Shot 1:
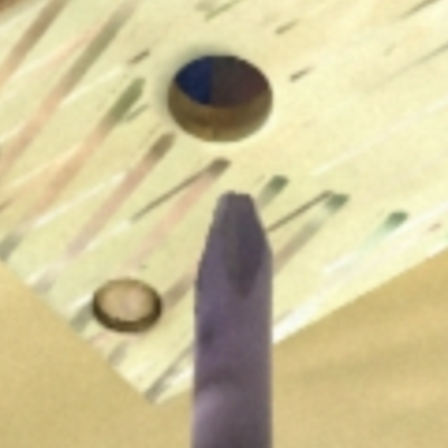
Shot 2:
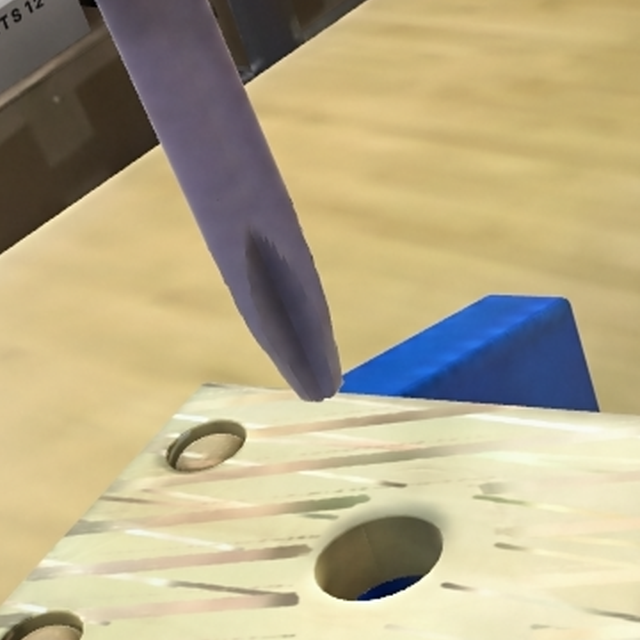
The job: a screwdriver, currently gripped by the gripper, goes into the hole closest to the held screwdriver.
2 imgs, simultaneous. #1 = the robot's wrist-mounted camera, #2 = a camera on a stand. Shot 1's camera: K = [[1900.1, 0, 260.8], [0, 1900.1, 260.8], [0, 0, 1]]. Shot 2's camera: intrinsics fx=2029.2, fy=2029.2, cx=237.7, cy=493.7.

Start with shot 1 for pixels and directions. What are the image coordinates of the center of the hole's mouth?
x=220, y=100
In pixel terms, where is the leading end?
x=235, y=201
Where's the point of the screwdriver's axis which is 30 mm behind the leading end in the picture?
x=232, y=364
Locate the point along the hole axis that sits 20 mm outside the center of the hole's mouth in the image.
x=217, y=184
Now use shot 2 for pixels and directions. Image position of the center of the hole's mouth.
x=378, y=556
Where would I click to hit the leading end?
x=323, y=391
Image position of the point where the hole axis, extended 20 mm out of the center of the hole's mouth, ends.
x=325, y=411
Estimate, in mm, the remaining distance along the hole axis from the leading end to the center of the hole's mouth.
23.8 mm
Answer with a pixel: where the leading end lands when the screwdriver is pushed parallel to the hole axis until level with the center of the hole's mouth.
x=386, y=567
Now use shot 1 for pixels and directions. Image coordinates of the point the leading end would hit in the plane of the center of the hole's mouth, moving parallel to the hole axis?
x=238, y=100
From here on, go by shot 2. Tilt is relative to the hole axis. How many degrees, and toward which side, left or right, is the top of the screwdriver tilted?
3 degrees, left
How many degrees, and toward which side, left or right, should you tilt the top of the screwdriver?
3 degrees, right
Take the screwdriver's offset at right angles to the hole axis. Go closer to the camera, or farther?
Farther.
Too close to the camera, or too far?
Too close.
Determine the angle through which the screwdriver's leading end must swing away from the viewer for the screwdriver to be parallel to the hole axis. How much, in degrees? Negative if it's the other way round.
-1
